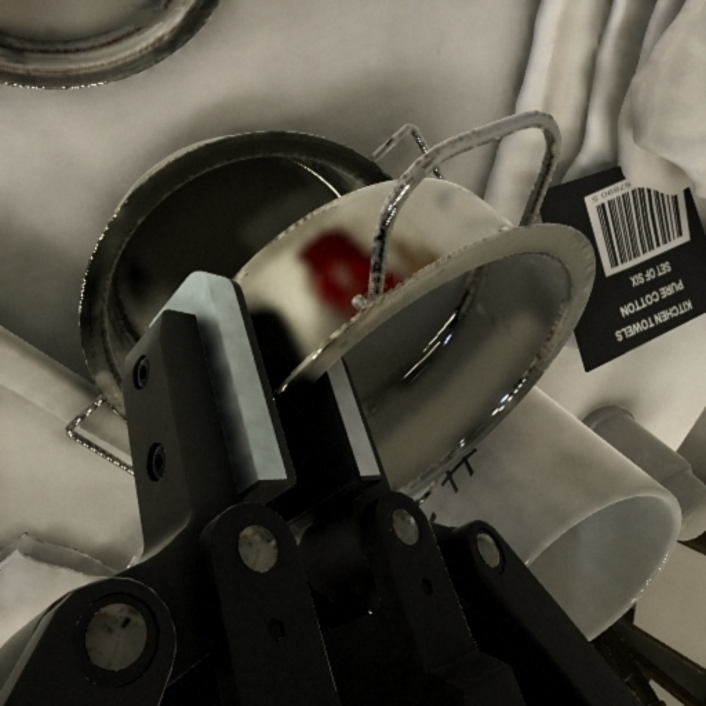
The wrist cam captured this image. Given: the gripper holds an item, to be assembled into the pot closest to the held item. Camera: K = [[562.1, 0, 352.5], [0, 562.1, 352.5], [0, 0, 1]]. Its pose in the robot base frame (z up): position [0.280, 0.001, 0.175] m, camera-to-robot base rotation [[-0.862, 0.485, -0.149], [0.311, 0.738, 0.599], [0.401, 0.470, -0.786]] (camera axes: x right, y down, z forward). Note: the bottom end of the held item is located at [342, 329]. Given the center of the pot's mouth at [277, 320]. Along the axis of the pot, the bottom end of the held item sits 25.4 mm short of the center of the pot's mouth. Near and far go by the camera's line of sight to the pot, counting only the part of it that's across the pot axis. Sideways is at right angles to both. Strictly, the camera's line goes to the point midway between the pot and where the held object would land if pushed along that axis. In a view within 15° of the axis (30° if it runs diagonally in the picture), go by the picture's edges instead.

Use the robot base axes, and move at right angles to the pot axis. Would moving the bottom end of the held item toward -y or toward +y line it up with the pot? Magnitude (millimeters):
4 mm +y

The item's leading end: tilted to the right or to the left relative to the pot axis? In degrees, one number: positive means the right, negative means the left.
-0.6

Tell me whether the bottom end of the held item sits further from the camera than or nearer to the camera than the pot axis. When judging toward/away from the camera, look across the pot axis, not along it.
Nearer

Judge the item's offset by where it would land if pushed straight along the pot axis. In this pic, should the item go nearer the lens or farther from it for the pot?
Farther

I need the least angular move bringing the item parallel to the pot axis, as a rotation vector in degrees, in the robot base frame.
[23, 5, 0]

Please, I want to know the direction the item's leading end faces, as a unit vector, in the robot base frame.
[0.09, -0.39, -0.92]

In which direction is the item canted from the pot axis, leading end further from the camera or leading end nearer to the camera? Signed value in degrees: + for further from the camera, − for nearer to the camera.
-23.2

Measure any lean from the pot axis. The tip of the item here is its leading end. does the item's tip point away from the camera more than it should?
no

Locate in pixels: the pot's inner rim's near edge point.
[169, 190]

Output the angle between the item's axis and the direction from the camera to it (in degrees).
58.9

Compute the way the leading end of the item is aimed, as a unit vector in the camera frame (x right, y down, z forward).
[-0.56, -0.68, 0.48]

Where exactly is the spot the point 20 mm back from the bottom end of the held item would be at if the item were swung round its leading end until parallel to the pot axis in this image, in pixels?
[377, 369]

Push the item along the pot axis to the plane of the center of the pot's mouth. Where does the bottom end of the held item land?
[307, 290]
